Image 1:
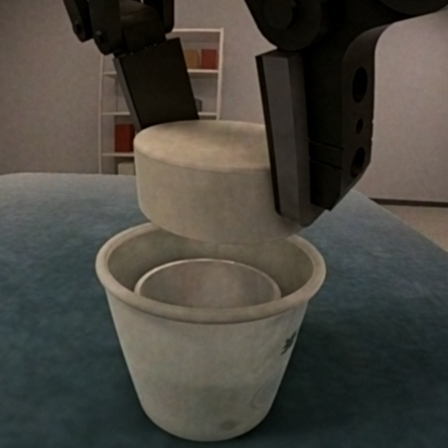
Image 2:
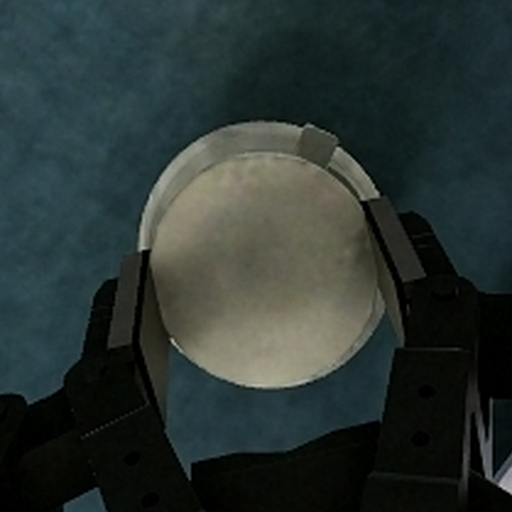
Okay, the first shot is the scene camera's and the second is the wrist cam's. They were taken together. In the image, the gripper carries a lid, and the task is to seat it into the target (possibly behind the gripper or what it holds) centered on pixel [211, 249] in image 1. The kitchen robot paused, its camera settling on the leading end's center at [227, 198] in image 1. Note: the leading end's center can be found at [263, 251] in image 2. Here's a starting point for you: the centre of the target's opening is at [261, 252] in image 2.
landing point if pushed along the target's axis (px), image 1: [224, 251]

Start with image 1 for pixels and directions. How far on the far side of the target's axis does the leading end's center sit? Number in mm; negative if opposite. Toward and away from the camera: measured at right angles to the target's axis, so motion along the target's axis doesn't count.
-1.1
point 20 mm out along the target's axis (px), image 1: [212, 189]
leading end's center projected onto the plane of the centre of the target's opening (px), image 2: [272, 241]

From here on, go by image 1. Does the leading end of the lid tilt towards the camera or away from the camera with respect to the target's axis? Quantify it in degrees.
away, 10°

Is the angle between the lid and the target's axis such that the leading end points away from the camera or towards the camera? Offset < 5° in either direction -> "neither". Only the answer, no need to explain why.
away

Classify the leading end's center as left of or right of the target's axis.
right
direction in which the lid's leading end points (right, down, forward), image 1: [-0.07, 0.91, 0.41]
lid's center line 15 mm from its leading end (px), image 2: [264, 265]

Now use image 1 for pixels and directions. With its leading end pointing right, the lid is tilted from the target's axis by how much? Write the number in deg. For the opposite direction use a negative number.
-1

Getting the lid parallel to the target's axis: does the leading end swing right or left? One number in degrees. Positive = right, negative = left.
1
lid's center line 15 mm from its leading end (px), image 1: [230, 150]
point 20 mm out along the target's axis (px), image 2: [249, 265]
